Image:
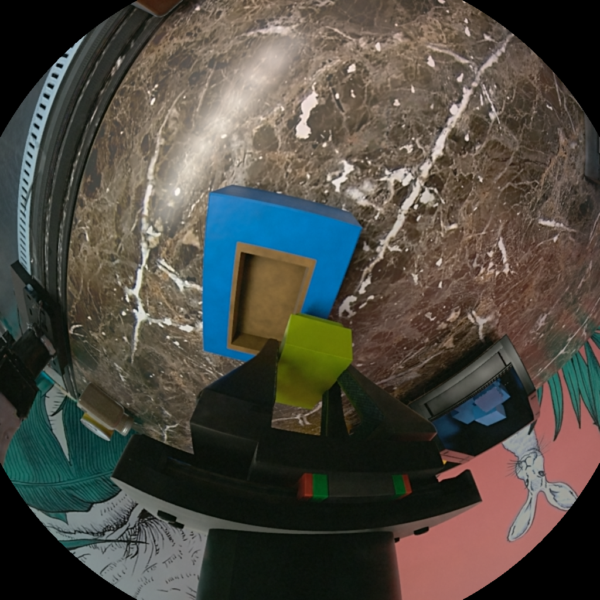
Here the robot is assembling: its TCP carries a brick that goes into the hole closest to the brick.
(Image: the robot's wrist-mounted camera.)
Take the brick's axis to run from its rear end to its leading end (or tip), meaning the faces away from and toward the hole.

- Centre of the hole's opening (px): (264, 311)
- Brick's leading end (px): (305, 349)
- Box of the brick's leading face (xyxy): [275, 310, 345, 377]
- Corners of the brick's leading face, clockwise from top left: (296, 310), (345, 324), (312, 377), (275, 368)
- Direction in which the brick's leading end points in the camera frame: [0.11, -0.65, 0.75]
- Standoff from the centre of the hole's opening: 0.0104 m
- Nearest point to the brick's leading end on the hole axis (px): (260, 322)
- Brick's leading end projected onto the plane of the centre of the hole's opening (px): (306, 338)
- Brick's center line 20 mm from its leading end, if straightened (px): (304, 375)

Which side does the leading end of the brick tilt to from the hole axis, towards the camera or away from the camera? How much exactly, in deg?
Towards, 8.5°

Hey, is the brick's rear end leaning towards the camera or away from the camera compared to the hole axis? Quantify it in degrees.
Away, 8.5°

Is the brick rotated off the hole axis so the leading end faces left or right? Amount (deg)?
Right, 3.0°

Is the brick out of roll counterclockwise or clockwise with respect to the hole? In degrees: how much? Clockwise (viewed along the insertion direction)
Clockwise, 1.4°

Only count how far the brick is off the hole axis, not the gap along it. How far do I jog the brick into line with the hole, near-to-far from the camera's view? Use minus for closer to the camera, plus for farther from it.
-16.3 mm

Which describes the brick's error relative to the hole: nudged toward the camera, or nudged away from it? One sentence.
It's nudged away from the camera.

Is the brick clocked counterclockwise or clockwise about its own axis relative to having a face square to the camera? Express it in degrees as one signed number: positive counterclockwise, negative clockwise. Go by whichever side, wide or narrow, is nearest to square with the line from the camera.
-11.6
